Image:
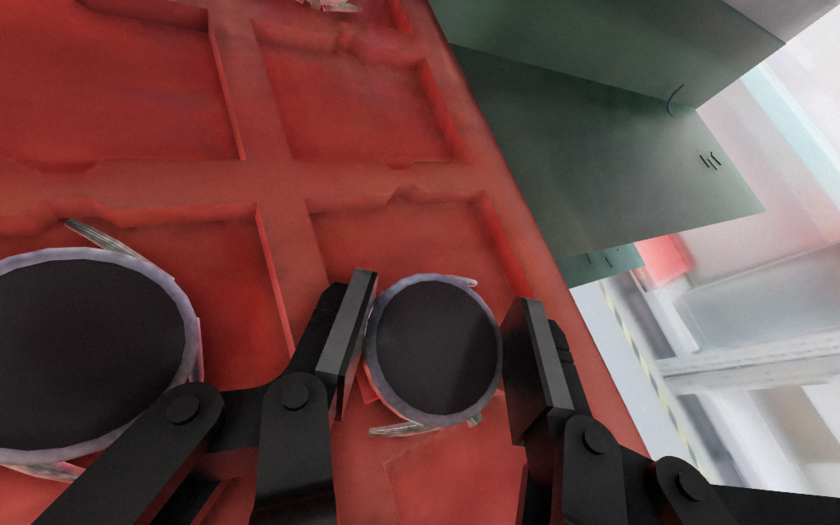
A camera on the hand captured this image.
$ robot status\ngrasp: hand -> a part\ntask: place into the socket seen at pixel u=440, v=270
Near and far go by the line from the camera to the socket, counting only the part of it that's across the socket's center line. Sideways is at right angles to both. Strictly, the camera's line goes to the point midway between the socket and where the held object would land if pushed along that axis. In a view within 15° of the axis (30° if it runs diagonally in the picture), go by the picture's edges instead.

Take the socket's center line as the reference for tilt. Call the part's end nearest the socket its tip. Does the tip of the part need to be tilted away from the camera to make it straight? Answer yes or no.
no

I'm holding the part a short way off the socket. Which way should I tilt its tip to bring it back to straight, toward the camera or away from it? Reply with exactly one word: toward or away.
toward

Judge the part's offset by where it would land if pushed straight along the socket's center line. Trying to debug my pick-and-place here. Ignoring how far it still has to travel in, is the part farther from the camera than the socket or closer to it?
Closer

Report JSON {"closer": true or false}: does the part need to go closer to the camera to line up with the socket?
{"closer": false}

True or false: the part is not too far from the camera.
True

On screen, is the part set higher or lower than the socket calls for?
lower

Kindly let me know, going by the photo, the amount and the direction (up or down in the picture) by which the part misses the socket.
Down, 21.7 mm
